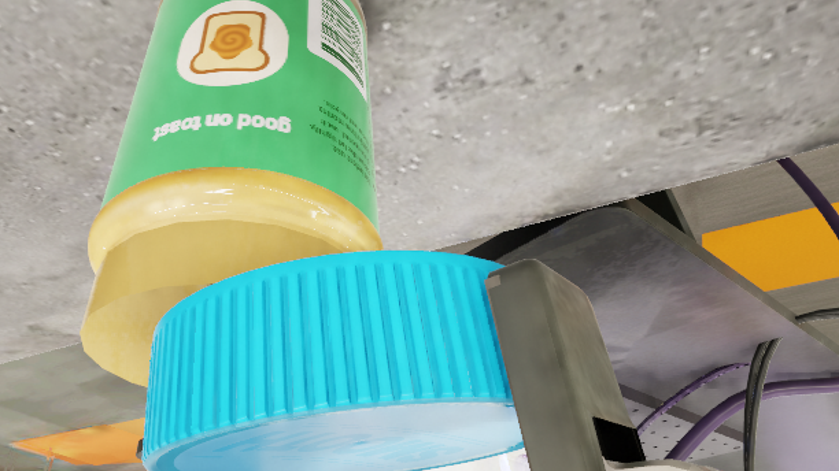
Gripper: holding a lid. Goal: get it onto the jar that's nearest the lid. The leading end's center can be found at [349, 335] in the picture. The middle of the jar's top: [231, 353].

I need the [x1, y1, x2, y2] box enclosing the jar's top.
[82, 284, 373, 400]
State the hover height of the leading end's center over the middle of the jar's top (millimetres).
7.8
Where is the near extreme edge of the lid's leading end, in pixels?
[378, 249]
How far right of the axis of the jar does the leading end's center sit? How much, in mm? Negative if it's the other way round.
24.4
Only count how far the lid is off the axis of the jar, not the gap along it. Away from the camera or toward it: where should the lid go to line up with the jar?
Away from it
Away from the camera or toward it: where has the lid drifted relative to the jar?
Toward it
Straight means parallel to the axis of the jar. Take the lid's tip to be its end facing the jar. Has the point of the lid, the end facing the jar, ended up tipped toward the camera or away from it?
Toward the camera
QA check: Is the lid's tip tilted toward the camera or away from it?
The tip is tilted 5° toward the camera.
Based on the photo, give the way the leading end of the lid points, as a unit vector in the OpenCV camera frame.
[-0.10, -0.83, 0.55]
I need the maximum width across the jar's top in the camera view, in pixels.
292
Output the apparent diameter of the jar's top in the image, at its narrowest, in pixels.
115
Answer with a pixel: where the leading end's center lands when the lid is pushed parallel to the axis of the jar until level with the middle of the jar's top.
[348, 298]
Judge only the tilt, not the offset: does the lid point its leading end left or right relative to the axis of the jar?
Left
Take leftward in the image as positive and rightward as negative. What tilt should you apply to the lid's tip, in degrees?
-5°
